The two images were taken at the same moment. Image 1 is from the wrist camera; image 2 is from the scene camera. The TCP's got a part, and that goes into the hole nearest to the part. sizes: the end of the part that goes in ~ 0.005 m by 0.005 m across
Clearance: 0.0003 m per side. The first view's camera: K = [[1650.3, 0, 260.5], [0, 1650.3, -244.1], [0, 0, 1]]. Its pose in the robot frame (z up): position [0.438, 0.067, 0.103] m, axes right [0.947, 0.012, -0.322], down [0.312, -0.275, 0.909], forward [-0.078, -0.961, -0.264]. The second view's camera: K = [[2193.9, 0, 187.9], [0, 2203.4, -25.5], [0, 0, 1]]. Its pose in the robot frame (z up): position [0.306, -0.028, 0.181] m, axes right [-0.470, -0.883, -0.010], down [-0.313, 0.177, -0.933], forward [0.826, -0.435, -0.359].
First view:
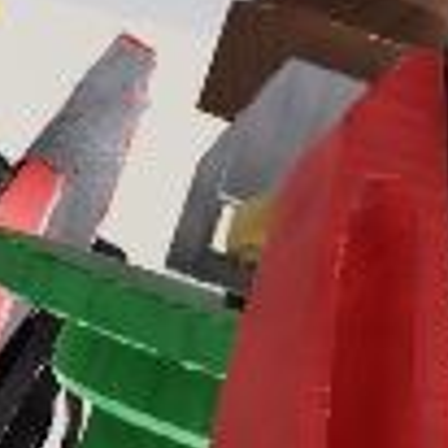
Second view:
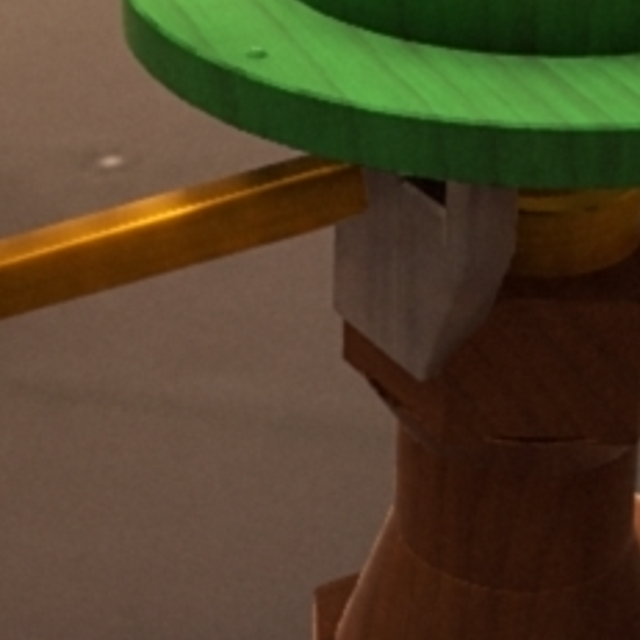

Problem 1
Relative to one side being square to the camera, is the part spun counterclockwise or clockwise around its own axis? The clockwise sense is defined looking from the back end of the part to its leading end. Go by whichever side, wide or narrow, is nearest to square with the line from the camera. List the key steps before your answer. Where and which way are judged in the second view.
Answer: Across its leading end, its midline runs from (357, 149) to (368, 205)
Square to the camera, that would run from (354, 147) to (371, 208)
So it's rolled about 27° clockwise
Final answer: clockwise
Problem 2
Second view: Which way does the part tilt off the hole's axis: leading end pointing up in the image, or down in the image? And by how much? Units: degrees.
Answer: 1 degree up
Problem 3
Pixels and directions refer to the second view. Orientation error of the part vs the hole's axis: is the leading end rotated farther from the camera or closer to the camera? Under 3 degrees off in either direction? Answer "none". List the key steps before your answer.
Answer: If it were straight, the part would be seen about 61° from end-on
It's seen about 79° from end-on
Its back end leans 79 - 61 = 18° farther from the camera, so its leading end points closer to the camera
Final answer: closer
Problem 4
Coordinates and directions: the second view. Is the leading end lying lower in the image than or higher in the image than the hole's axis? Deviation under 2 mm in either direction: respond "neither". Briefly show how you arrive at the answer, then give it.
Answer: Leading end at (362, 178), hole at (422, 164)
Gap along the axis ≈ 5.4 mm
Pushed straight in, it lands at (419, 163)
Its miss has a component of 1.5 px up in the image
Scale that way ≈ 12.56 px/mm
Offset = 1.5 / 12.56 = 0.1 mm
Final answer: neither
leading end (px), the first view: (241, 234)
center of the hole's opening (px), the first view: (237, 233)
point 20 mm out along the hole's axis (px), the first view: (237, 234)
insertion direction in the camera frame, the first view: [-0.01, 0.27, 0.96]
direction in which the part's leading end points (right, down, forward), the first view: [-0.32, 0.34, 0.88]
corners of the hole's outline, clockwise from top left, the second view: (403, 117), (444, 144), (441, 212), (401, 183)
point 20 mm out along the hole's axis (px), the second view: (203, 220)
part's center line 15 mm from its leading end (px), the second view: (181, 229)
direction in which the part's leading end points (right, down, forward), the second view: [0.96, -0.25, 0.13]
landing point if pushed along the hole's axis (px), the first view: (241, 234)
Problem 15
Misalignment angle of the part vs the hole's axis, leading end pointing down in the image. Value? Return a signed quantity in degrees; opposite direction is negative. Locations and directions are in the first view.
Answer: 5
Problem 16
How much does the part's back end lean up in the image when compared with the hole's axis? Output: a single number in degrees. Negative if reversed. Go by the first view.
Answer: 5
